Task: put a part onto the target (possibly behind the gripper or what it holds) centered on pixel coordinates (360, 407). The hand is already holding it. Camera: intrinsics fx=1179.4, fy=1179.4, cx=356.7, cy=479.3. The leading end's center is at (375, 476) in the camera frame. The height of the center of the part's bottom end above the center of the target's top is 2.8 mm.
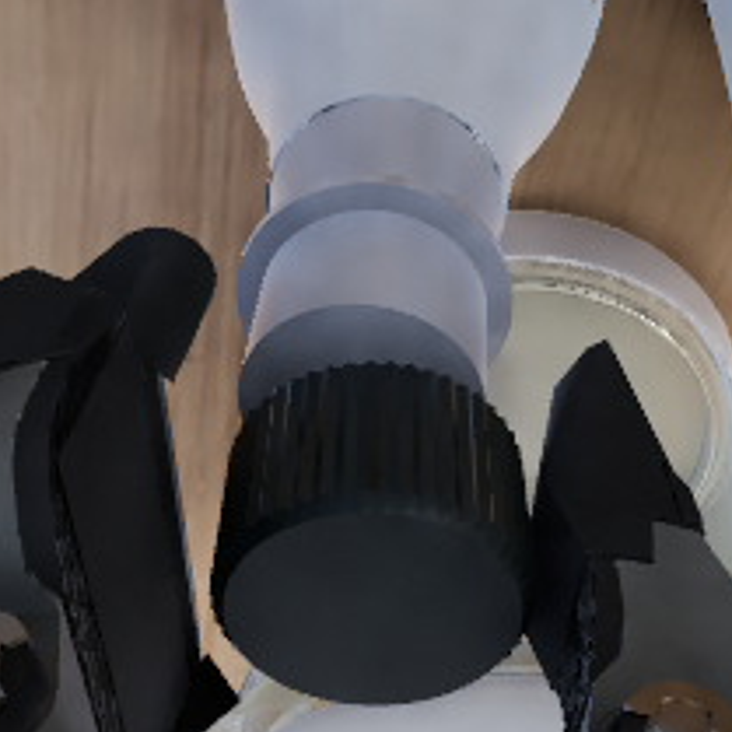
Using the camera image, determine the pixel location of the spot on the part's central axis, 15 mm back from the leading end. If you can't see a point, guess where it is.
(372, 582)

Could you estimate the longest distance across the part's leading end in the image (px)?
294 px

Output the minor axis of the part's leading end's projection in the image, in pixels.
213 px

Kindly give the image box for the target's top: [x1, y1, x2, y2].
[237, 304, 485, 496]

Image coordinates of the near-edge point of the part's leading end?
(389, 360)

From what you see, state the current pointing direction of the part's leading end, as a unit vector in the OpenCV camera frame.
[0.03, -0.69, 0.72]

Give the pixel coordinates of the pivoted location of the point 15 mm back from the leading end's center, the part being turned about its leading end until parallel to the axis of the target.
(364, 581)

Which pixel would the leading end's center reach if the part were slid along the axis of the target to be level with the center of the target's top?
(377, 458)

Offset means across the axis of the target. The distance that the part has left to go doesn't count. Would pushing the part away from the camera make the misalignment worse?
Yes

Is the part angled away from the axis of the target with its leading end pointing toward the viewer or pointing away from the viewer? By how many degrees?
0°

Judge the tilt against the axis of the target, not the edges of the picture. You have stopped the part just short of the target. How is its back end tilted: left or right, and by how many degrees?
Right, 3°
